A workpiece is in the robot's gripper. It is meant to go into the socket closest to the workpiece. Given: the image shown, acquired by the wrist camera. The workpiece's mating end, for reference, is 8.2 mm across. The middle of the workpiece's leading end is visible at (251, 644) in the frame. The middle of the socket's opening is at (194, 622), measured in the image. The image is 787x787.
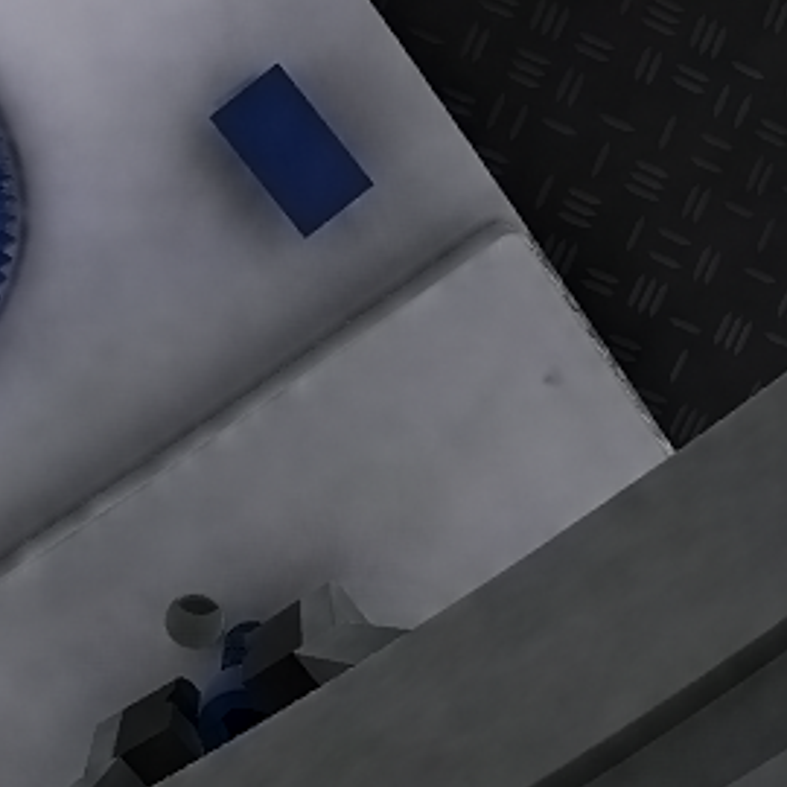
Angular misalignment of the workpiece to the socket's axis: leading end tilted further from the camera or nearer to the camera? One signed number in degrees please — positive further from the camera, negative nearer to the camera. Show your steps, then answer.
If it were straight, the workpiece would be seen about 24° from end-on
It's seen about 25° from end-on
Its back end leans 25 - 24 = 1° further from the camera, so its leading end points nearer to the camera
Answer: -1
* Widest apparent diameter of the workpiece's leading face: 54 px
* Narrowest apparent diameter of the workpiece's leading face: 47 px
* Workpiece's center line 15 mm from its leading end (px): (247, 687)
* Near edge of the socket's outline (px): (197, 595)
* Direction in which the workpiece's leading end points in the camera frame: [0.02, -0.11, 0.99]
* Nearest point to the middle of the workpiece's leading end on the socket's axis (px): (193, 628)
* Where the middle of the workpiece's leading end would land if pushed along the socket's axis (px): (251, 637)
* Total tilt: 1 degree
